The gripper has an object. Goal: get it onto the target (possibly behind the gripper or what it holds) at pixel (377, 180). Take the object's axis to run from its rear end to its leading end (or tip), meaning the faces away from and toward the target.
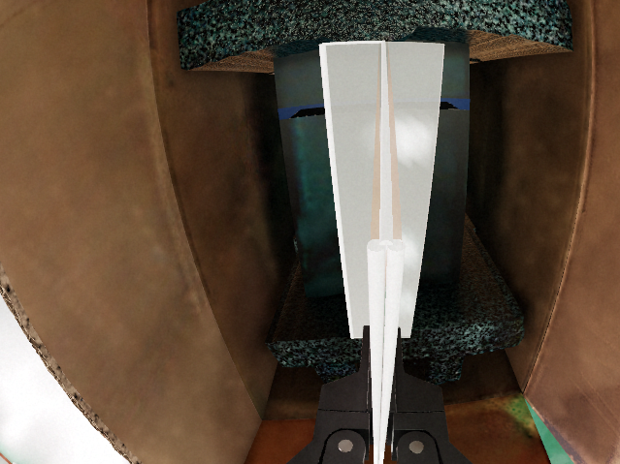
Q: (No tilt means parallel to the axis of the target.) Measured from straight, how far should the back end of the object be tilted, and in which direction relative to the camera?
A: 18°, toward the camera

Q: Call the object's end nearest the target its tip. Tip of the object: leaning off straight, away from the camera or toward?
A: Toward

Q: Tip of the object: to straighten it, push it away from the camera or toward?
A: Away

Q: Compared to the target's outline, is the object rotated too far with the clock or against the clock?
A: with

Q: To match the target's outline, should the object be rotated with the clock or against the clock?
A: against

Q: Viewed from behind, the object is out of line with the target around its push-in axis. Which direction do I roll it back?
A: Counterclockwise

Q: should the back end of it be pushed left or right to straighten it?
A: right
